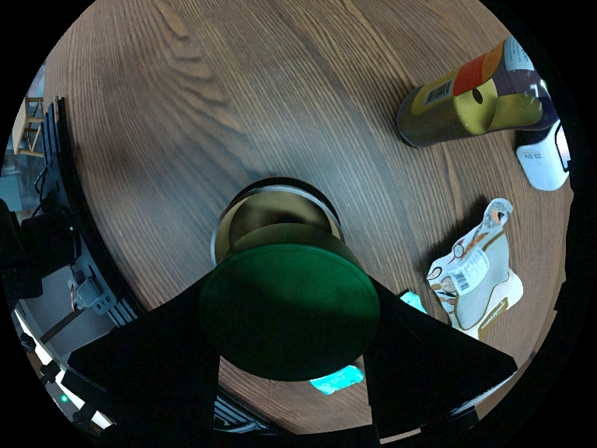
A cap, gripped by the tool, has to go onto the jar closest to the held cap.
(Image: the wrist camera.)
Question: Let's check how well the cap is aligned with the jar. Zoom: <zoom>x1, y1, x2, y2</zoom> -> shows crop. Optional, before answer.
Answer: <zoom>40, 120, 350, 430</zoom>
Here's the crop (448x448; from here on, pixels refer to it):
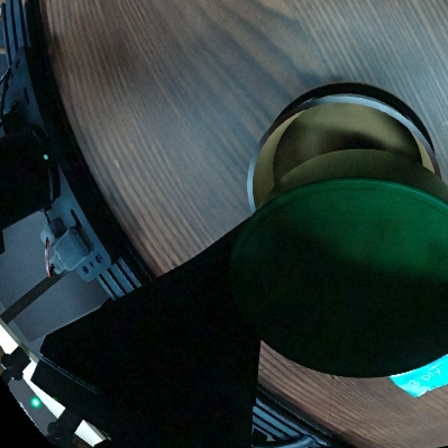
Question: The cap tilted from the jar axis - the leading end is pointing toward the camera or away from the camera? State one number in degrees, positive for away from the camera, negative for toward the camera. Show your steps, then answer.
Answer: If it were straight, the cap would be seen about 33° from end-on
It's seen about 34° from end-on
Its back end leans 34 - 33 = 1° away from the camera, so its leading end points toward the camera
=> -1
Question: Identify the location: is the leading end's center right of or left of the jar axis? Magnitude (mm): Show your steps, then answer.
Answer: Leading end at (361, 256), jar at (342, 198)
Gap along the axis ≈ 2.5 mm
Pushed straight on, it lands at (361, 252)
Its miss has a component of 23.2 px right
Scale that way ≈ 3.3 px/mm
Offset = 23.2 / 3.3 = 7.0 mm
=> Right, 7.0 mm
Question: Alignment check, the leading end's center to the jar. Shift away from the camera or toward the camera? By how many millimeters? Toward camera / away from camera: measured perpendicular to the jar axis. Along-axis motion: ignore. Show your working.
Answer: Leading end at (361, 256), jar at (342, 198)
Gap along the axis ≈ 2.5 mm
Pushed straight on, it lands at (361, 252)
Its miss has a component of 51.4 px away from the camera
Scale that way ≈ 2.9 px/mm
Offset = 51.4 / 2.9 = 17.7 mm
=> Toward, 17.7 mm
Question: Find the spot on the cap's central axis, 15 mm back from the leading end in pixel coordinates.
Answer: (360, 286)
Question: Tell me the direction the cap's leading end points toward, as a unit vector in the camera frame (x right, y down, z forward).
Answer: [-0.01, -0.23, 0.97]
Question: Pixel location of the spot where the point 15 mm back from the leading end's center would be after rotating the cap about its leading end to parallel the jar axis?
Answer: (361, 286)
